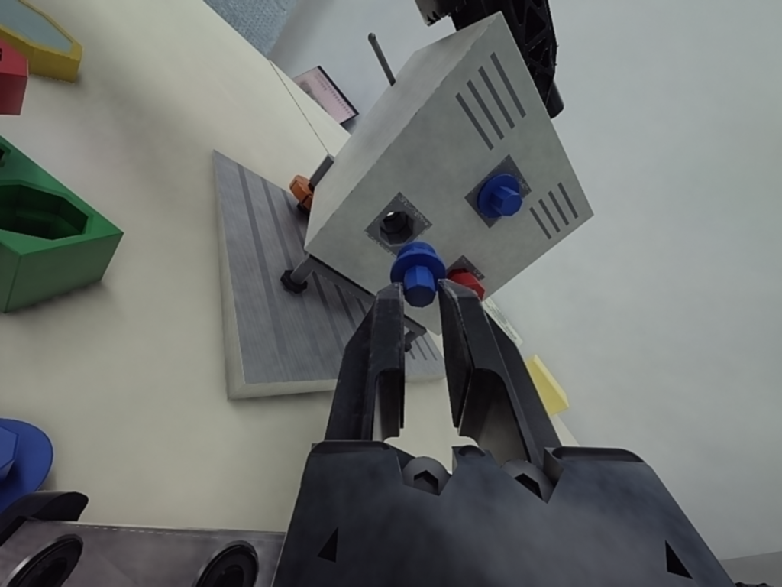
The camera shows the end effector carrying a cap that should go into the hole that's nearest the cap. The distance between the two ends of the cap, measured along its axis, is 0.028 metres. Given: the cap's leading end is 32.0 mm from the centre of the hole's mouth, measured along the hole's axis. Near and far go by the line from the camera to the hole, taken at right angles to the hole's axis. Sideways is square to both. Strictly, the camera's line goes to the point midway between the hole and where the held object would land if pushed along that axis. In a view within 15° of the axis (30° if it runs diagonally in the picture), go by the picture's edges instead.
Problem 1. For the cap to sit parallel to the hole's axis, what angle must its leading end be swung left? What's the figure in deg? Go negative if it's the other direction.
11.0
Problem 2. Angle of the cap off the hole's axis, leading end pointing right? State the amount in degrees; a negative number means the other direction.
11.0
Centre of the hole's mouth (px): [397, 229]
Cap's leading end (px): [416, 256]
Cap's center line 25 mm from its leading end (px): [419, 291]
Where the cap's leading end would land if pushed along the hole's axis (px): [401, 228]
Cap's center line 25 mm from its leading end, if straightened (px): [432, 289]
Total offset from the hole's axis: 2 mm
